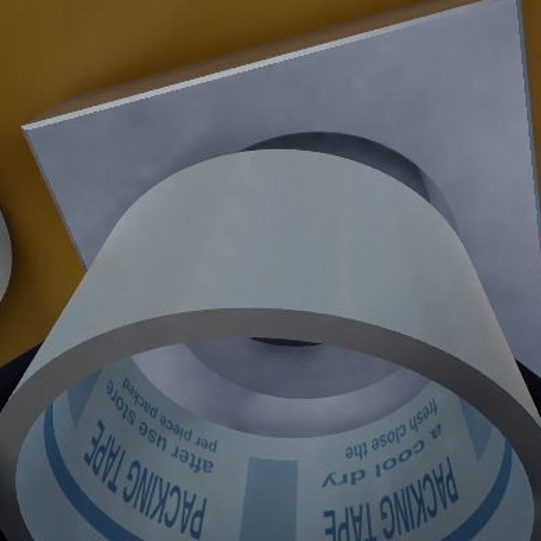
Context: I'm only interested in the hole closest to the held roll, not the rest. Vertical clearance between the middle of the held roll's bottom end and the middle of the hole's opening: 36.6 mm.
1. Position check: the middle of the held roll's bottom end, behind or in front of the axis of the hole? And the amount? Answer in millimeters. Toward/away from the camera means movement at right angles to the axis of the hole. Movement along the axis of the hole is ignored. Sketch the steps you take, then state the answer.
Leading end at (283, 323), hole at (312, 278)
Gap along the axis ≈ 36.6 mm
Pushed straight in, it lands at (275, 248)
Its miss has a component of 35.3 px toward the viewer
Scale that way ≈ 3.04 px/mm
Offset = 35.3 / 3.04 = 11.6 mm
So: 11.6 mm in front
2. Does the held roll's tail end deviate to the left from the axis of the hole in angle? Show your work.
Leading end at (283, 323)
30 mm back along its center line: (275, 441)
If it were straight, that would be at (294, 426)
The difference has a component of 22.2 px to the left
At about 5.77 px/mm, that's 22.2 / 5.77 = 3.8 mm
Its tail end leans asin(3.8 / 30) = 7° that way, so its leading end points to the right
So: Yes
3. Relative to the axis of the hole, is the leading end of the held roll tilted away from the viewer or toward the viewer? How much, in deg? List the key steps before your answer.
If it were straight, the held roll would be seen about 35° from end-on
It's seen about 42° from end-on
Its tail end leans 42 - 35 = 7° away from the viewer, so its leading end points toward the viewer
So: 7 degrees toward
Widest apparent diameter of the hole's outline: 303 px
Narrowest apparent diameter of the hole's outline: 264 px
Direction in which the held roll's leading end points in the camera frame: [0.06, -0.46, 0.89]
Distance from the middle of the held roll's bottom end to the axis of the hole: 14.9 mm
